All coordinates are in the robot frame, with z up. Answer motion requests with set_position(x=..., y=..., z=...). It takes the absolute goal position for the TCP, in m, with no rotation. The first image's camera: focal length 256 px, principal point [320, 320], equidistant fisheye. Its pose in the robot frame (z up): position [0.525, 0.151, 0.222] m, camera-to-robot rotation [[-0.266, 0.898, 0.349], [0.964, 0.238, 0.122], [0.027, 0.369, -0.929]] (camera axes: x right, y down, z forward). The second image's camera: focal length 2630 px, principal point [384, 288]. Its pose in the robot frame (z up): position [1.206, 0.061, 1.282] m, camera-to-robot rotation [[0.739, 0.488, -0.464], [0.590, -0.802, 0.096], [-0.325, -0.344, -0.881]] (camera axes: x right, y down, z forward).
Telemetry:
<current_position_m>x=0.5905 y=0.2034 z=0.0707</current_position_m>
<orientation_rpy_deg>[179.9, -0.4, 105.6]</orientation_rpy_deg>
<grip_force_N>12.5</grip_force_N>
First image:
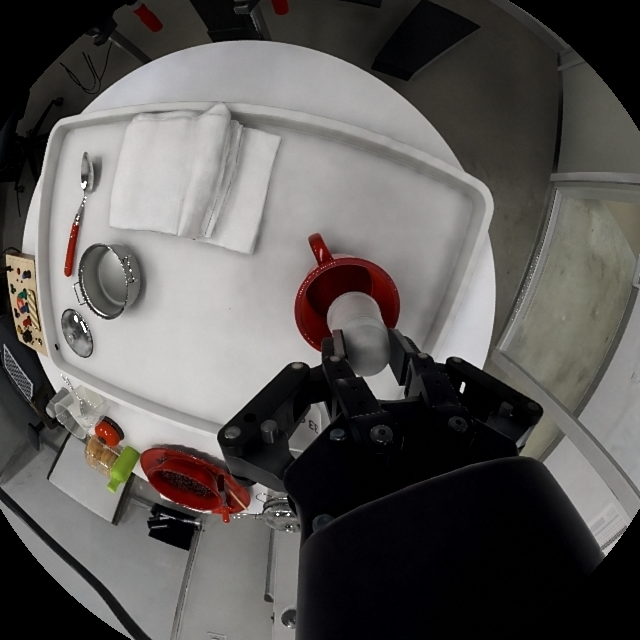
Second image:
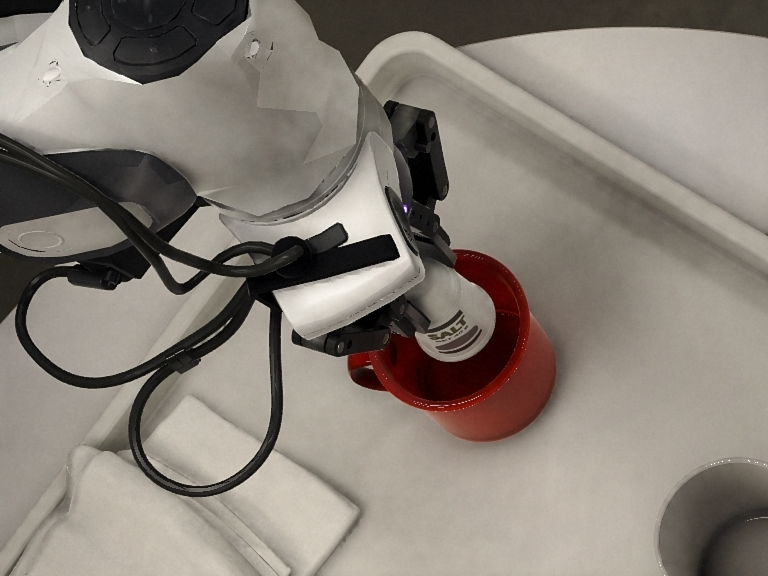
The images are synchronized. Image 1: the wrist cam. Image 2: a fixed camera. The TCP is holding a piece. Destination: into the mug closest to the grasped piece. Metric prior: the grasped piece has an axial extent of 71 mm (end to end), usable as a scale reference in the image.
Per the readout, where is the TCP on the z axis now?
0.0707 m
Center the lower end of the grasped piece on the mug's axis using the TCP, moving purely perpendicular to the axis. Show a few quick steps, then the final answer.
Now at x=0.5905 y=0.2034 z=0.0707
Move by x=-0.0030 y=-0.0049 z=0.0000
x: 0.5905 - 0.0030 = 0.5875
y: 0.2034 - 0.0049 = 0.1985
z: 0.0707 + 0.0000 = 0.0707
=> set_position(x=0.5875, y=0.1985, z=0.0707)
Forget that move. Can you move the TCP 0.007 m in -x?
set_position(x=0.5835, y=0.2034, z=0.0707)
